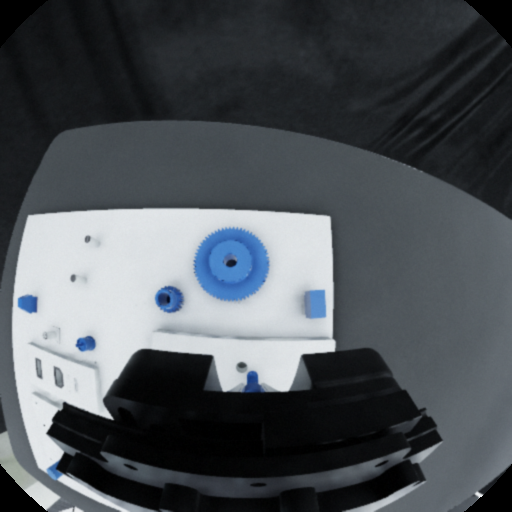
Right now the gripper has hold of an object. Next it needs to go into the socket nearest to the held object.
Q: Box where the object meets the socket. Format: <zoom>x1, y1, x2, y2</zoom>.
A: <zoom>210, 340, 310, 440</zoom>
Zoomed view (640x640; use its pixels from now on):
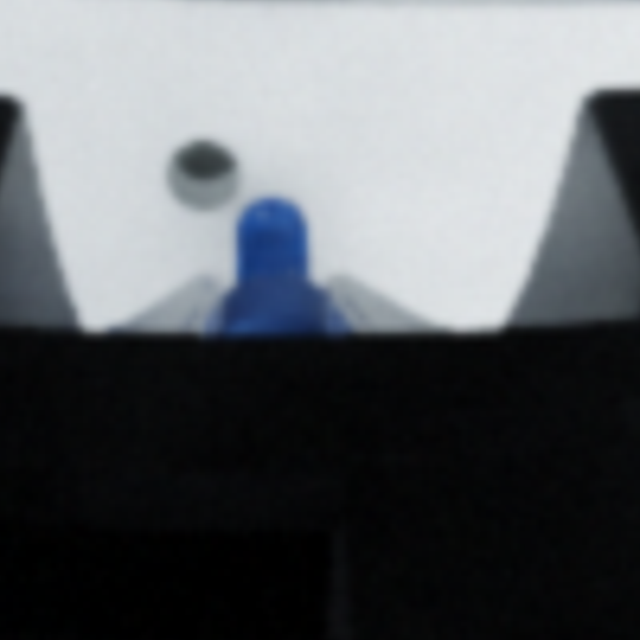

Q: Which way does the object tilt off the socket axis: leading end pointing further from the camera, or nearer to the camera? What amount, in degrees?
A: 15° nearer

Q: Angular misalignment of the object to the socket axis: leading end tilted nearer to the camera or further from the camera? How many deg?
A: 15° nearer

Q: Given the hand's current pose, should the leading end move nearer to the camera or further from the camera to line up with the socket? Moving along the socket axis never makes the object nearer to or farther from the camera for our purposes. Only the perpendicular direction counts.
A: Nearer

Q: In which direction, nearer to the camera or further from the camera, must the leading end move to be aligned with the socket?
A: Nearer
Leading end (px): (271, 222)
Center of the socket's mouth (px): (203, 176)
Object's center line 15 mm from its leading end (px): (273, 290)
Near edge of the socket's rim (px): (203, 141)
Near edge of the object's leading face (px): (271, 194)
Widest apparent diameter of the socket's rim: 75 px
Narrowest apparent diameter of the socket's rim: 68 px
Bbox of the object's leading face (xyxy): [237, 194, 306, 250]
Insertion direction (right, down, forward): [-0.04, 0.23, 0.97]

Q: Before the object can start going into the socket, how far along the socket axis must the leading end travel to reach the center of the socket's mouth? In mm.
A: Hard to tell from this far: roughly 0 to 6 mm. A closer look would help.
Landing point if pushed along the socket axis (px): (271, 218)
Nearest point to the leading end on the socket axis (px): (202, 180)
